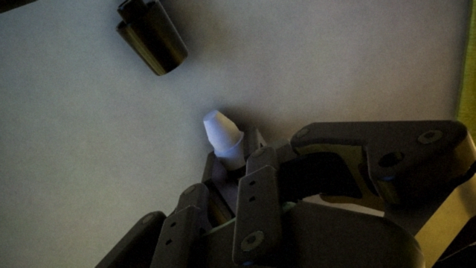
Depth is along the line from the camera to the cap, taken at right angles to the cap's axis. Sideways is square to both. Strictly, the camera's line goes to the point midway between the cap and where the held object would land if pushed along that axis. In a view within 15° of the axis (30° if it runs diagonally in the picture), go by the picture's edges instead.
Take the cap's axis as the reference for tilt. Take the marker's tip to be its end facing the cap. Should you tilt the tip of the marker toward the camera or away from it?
toward
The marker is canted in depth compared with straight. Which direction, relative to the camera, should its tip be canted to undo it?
Toward the camera
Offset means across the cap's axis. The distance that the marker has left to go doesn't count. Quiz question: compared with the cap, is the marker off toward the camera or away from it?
Away from it
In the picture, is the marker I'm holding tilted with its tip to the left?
No
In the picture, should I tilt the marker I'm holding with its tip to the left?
Yes
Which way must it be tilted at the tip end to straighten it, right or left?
left
